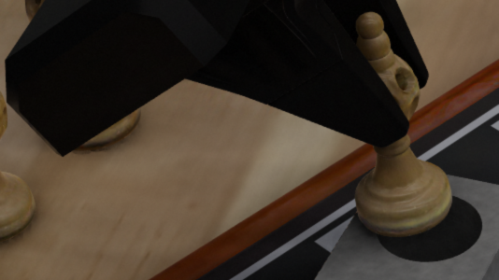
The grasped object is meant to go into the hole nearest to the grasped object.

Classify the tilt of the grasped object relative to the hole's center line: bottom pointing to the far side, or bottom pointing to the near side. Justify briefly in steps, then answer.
Bottom at (406, 210)
50 mm back along its center line: (376, 67)
If it were straight, that would be at (394, 73)
The difference has a component of 9.5 px to the far side
At about 2.12 px/mm, that's 9.5 / 2.12 = 4.5 mm
Its top leans asin(4.5 / 50) = 5° that way, so its bottom points to the near side
Answer: near side
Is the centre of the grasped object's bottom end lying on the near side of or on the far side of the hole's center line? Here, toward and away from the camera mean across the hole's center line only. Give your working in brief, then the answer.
Bottom at (406, 210), hole at (429, 226)
Gap along the axis ≈ 2.6 mm
Pushed straight in, it lands at (406, 217)
Its miss has a component of 11.0 px to the far side
Scale that way ≈ 2.21 px/mm
Offset = 11.0 / 2.21 = 5.0 mm
Answer: far side
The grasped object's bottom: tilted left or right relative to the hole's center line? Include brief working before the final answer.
Bottom at (406, 210)
50 mm back along its center line: (376, 67)
If it were straight, that would be at (394, 73)
The difference has a component of 17.5 px left
At about 3.59 px/mm, that's 17.5 / 3.59 = 4.9 mm
Its top leans asin(4.9 / 50) = 6° that way, so its bottom points right
Answer: right
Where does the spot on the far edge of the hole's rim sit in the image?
(426, 193)
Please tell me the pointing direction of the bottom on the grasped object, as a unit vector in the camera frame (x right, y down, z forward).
[0.22, 0.82, 0.52]
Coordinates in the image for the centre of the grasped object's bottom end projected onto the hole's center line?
(428, 220)
